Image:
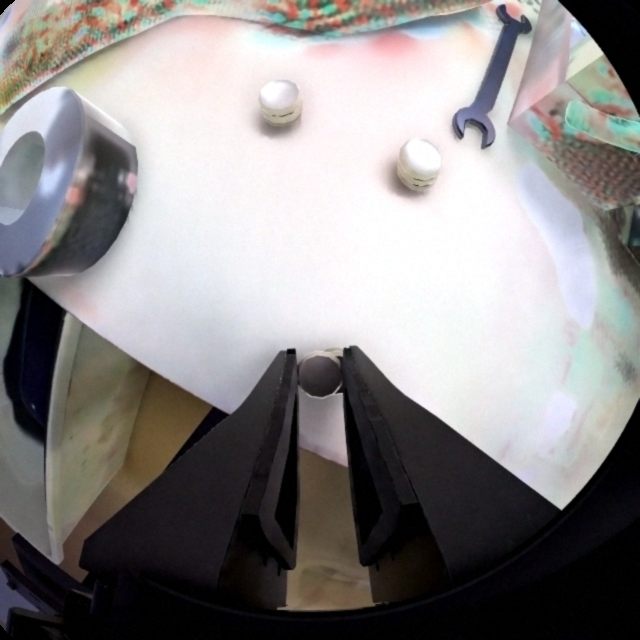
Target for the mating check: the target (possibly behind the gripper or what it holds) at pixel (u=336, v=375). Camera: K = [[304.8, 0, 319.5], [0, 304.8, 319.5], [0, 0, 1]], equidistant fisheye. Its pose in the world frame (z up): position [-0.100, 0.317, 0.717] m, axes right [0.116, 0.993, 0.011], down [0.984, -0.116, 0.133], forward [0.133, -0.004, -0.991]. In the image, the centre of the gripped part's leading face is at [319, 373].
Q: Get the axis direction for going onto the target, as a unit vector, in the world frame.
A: [0.00, 0.00, -1.00]

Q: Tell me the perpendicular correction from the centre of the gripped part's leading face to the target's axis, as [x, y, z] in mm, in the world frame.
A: [2.4, 5.9, 0.0]

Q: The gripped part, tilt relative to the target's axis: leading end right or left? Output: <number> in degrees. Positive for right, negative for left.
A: -1

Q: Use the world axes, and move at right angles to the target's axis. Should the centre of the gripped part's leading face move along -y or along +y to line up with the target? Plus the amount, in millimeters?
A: +y, 6 mm

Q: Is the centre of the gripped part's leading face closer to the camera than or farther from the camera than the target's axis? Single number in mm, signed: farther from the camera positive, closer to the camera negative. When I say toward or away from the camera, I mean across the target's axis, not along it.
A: -2

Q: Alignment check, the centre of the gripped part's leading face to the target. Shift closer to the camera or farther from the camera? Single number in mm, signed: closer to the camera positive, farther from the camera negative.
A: -2

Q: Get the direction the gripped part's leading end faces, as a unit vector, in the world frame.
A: [0.07, -0.02, -1.00]

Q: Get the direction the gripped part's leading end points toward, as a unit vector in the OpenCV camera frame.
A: [-0.02, -0.07, 1.00]

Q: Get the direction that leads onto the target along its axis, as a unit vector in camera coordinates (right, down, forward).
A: [-0.01, -0.13, 0.99]

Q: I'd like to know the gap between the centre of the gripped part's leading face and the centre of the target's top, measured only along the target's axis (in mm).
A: 3 mm

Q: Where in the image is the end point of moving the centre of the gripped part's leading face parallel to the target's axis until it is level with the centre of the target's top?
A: [319, 370]
